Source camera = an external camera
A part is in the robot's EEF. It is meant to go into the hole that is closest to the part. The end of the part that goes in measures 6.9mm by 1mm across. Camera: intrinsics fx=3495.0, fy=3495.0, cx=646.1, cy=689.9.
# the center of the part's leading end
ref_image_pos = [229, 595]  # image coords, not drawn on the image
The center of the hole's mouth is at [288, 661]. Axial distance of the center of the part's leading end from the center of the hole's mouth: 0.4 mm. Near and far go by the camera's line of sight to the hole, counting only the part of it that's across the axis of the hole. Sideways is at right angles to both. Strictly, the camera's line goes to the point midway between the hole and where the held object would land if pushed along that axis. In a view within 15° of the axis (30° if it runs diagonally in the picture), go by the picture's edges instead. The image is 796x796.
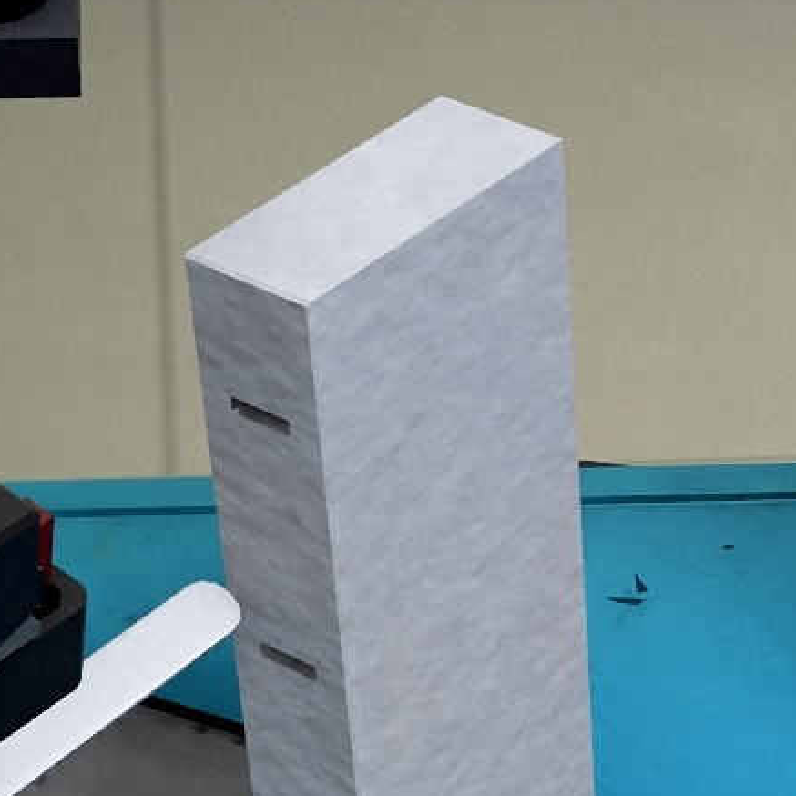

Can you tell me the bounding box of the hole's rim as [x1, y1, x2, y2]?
[260, 641, 317, 682]

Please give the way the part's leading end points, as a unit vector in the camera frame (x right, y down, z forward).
[0.61, -0.52, 0.61]

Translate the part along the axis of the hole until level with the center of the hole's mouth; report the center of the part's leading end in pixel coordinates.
[232, 593]

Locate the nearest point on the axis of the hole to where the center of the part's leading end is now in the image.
[285, 663]

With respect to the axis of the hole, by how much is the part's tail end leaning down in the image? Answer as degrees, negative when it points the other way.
1

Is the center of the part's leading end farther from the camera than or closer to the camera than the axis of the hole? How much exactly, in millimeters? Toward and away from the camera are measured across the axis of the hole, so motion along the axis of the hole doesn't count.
0.9 mm farther

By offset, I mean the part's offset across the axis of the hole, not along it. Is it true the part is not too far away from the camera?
No

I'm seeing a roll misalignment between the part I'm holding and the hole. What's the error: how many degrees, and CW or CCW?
31° CW
